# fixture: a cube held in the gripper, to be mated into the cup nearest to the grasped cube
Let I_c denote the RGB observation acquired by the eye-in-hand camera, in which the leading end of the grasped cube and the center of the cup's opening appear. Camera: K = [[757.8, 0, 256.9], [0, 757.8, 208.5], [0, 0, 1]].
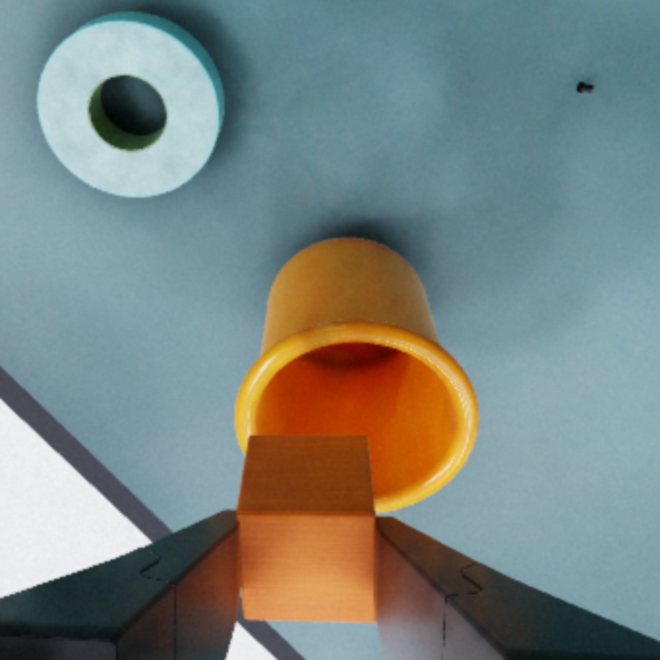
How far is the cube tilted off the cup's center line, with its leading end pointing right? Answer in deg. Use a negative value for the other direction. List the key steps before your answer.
Leading end at (309, 483)
20 mm back along its center line: (307, 550)
If it were straight, that would be at (309, 560)
The difference has a component of 1.2 px left
At about 5.19 px/mm, that's 1.2 / 5.19 = 0.2 mm
Its back end leans asin(0.2 / 20) = 1° that way, so its leading end points right
So: 1

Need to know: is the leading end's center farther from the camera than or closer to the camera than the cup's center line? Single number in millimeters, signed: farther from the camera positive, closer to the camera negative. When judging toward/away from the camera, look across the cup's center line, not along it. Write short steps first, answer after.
Leading end at (309, 483), cup at (355, 428)
Gap along the axis ≈ 22.8 mm
Pushed straight in, it lands at (310, 413)
Its miss has a component of 15.8 px closer to the camera
Scale that way ≈ 3.21 px/mm
Offset = 15.8 / 3.21 = 4.9 mm
So: -4.9

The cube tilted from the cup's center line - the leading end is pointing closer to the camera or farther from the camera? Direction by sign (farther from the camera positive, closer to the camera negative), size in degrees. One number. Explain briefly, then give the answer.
If it were straight, the cube would be seen about 45° from end-on
It's seen about 37° from end-on
Its back end leans 45 - 37 = 8° closer to the camera, so its leading end points farther from the camera
So: 8

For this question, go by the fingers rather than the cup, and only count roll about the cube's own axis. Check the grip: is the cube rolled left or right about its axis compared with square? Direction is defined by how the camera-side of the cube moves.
left

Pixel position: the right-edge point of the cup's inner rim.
(461, 427)

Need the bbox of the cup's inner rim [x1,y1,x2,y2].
[253, 343, 461, 505]

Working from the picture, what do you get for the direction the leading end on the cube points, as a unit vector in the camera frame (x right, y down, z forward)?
[0.09, -0.30, 0.95]

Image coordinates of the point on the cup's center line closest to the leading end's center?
(360, 500)
